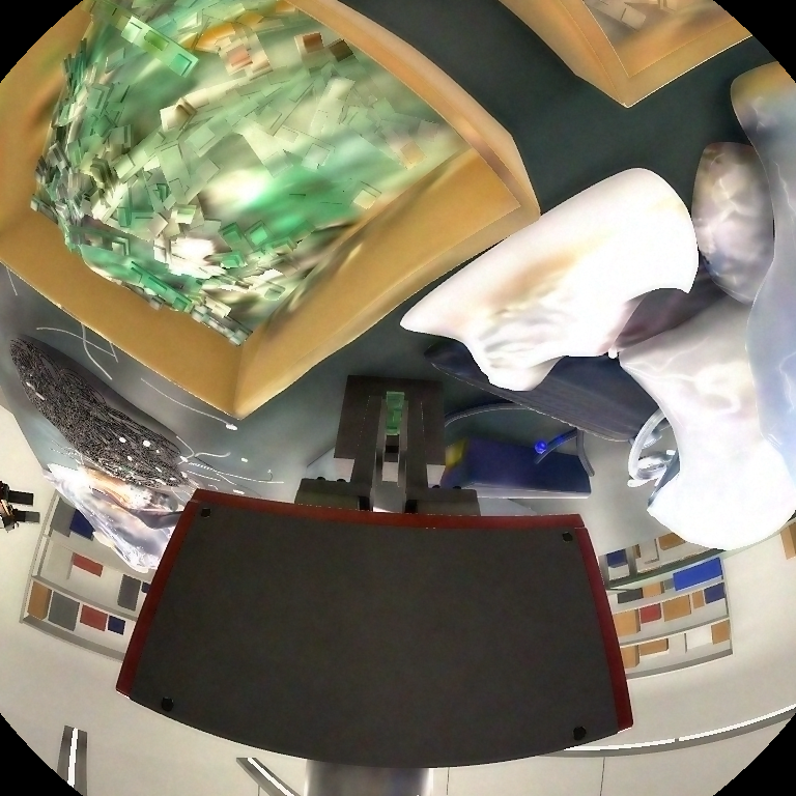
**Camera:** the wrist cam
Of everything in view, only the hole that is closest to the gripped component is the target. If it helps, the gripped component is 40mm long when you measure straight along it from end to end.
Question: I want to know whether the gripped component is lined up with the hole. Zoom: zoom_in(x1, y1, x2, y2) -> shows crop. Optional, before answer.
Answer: zoom_in(340, 370, 450, 480)
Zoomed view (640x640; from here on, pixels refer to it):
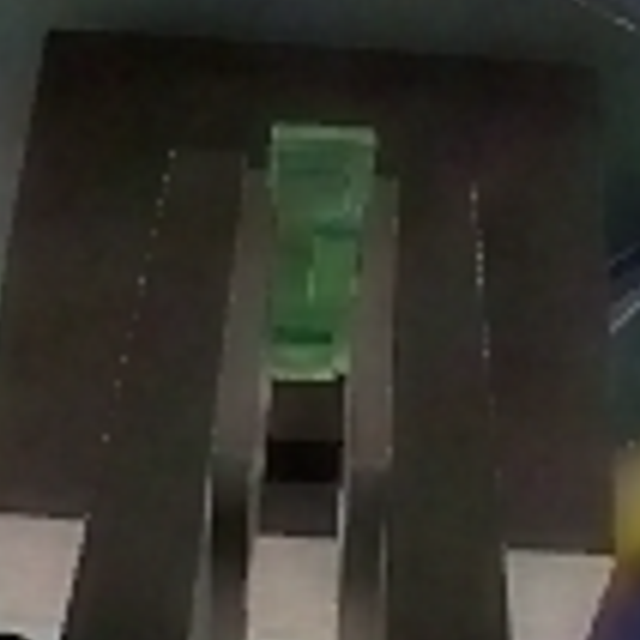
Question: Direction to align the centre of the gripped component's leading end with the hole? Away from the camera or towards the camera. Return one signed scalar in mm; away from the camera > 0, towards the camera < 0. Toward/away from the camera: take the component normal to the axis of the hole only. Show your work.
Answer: Leading end at (309,371), hole at (303,461)
Gap along the axis ≈ 21.2 mm
Pushed straight in, it lands at (301,474)
Its miss has a component of 13.3 px towards the camera
Scale that way ≈ 7.99 px/mm
Offset = 13.3 / 7.99 = 1.7 mm
So: 1.7
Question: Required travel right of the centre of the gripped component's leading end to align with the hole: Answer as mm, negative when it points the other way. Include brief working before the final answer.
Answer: Leading end at (309,371), hole at (303,461)
Gap along the axis ≈ 21.2 mm
Pushed straight in, it lands at (301,474)
Its miss has a component of 1.0 px left
Scale that way ≈ 9.19 px/mm
Offset = 1.0 / 9.19 = 0.1 mm
So: 0.1
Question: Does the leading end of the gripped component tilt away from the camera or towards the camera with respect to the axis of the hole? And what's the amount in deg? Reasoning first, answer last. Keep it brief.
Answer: If it were straight, the gripped component would be seen about 32° from end-on
It's seen about 29° from end-on
Its tail end leans 32 - 29 = 3° towards the camera, so its leading end points away from the camera
So: Away, 3 degrees
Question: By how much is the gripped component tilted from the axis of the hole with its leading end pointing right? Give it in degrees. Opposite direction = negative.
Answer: 0
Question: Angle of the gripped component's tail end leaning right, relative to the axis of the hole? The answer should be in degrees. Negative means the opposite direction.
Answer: 0
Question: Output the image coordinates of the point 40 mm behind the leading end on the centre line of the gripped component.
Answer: (323,140)
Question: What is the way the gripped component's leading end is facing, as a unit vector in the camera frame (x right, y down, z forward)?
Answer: [-0.04, 0.57, 0.82]
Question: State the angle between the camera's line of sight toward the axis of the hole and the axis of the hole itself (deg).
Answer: 29 degrees
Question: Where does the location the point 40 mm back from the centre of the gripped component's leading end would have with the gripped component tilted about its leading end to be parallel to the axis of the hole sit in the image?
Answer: (327,119)
